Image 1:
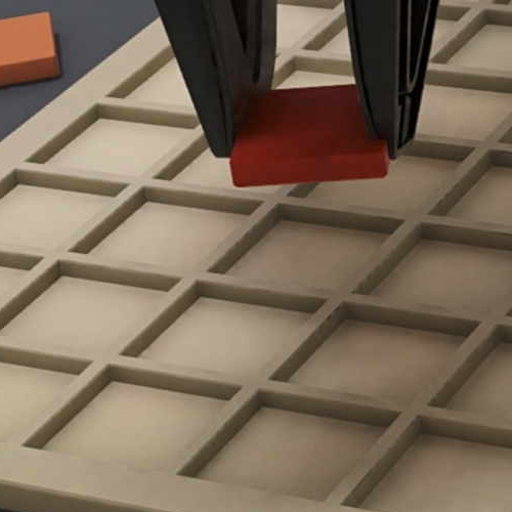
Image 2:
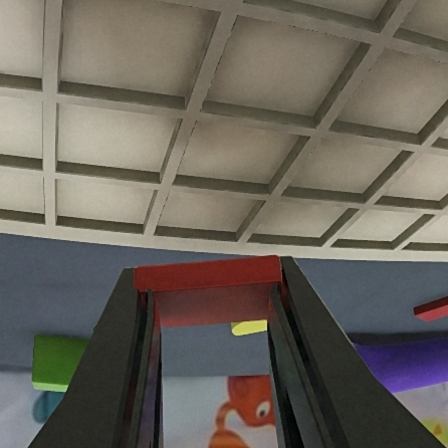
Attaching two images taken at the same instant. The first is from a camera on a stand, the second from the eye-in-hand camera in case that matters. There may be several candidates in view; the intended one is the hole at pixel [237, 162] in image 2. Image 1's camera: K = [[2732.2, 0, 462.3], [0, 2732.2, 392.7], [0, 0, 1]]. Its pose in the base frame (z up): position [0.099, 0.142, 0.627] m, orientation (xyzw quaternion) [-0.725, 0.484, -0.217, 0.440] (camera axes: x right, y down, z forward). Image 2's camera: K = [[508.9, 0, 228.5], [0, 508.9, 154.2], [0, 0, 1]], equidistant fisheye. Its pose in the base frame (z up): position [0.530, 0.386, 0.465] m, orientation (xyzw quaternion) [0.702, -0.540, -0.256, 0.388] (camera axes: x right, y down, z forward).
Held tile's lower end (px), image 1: (318, 146)
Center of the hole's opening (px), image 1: (375, 350)
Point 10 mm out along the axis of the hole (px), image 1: (367, 298)
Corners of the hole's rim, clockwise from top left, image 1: (343, 301), (480, 322), (409, 402), (268, 379)
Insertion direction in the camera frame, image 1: [0.11, 0.85, 0.52]
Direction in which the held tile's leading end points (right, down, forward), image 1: [0.11, 0.83, 0.54]
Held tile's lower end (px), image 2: (213, 283)
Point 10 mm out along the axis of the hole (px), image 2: (240, 198)
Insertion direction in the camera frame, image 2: [-0.06, -0.82, 0.57]
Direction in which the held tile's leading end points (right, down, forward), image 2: [-0.06, -0.83, 0.55]
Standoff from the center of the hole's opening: 33.7 mm
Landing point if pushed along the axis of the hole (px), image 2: (207, 141)
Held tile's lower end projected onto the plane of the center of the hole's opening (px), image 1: (346, 323)
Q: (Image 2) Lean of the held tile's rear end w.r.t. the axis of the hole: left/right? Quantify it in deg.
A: 0 deg
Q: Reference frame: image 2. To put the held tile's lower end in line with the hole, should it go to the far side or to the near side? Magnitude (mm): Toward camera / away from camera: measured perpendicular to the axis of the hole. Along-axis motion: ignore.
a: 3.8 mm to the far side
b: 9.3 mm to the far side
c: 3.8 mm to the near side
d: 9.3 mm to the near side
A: b
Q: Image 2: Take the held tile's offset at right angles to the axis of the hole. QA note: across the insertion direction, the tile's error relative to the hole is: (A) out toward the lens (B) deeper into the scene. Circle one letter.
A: A
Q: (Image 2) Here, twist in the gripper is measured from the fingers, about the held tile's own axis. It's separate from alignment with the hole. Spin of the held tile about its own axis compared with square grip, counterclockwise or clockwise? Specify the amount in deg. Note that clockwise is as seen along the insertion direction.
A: Counterclockwise, 7 deg
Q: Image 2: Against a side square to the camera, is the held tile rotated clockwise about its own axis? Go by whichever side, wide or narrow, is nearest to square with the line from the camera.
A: No
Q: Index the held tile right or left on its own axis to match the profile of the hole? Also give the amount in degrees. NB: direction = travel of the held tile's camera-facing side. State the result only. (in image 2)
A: Right, 22 deg
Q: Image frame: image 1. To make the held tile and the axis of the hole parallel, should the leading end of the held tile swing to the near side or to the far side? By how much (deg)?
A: Near side, 1 deg
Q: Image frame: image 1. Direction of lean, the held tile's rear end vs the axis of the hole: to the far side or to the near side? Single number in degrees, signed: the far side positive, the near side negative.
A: -1
